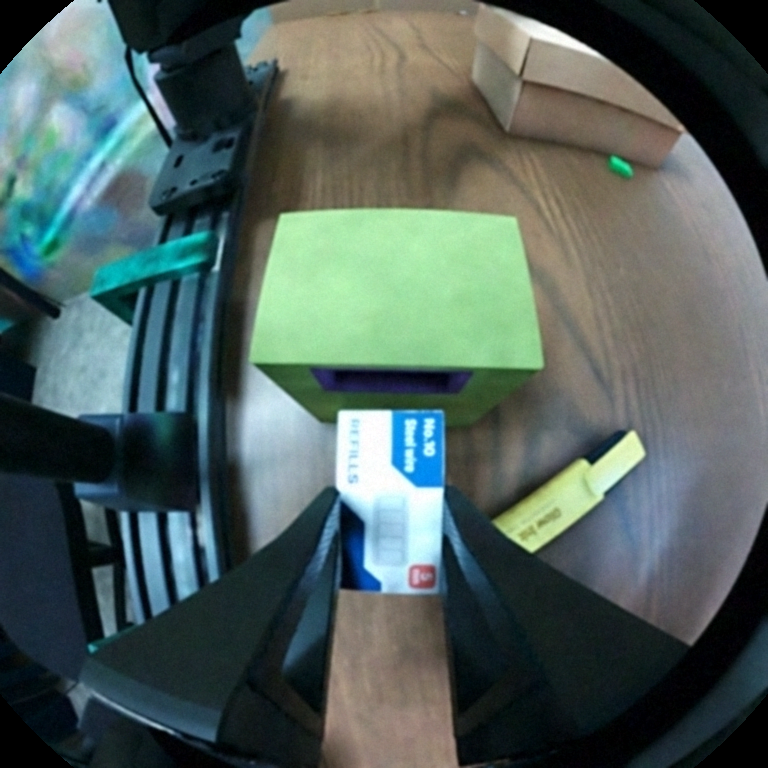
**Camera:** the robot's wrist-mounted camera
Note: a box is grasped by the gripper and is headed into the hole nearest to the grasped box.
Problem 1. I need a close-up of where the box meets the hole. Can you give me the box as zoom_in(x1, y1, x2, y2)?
zoom_in(260, 350, 560, 650)
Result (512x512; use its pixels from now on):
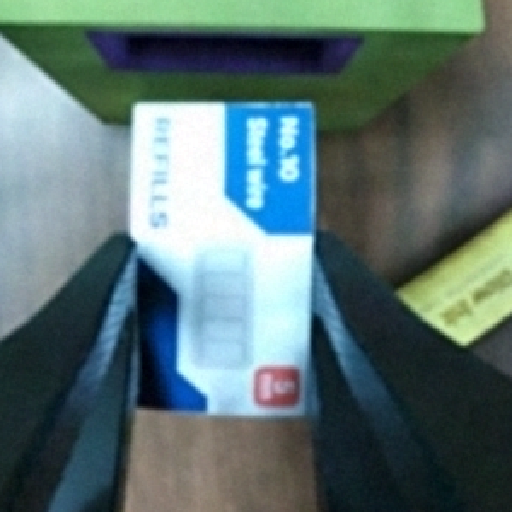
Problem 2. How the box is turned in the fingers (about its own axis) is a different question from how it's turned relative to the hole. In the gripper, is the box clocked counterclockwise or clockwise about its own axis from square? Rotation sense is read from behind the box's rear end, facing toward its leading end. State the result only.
counterclockwise
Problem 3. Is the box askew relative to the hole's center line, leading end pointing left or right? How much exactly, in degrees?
left, 1 degree
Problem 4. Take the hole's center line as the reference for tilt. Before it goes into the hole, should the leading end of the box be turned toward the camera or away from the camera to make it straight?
away
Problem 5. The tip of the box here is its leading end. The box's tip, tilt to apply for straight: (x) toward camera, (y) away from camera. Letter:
y
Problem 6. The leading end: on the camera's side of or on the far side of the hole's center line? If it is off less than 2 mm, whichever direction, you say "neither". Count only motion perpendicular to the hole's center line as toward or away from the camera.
far side
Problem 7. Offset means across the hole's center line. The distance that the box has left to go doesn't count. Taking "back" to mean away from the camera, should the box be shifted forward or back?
forward
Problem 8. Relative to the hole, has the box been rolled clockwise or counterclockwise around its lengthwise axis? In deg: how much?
counterclockwise, 5 degrees
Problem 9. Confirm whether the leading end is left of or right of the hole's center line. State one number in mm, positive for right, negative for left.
+0.5
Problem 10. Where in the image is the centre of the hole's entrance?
x=224, y=55
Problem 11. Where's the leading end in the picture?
x=226, y=109
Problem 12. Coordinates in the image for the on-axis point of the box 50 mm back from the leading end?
x=221, y=386
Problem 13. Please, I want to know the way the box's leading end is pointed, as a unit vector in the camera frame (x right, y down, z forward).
[0.02, -0.97, 0.23]
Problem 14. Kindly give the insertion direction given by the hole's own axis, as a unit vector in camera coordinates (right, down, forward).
[0.03, -0.96, 0.28]
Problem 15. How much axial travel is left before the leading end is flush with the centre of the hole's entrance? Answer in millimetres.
6.2 mm
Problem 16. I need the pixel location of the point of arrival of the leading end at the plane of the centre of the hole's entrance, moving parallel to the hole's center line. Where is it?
x=226, y=75
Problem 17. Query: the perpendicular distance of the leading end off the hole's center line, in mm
12.8 mm
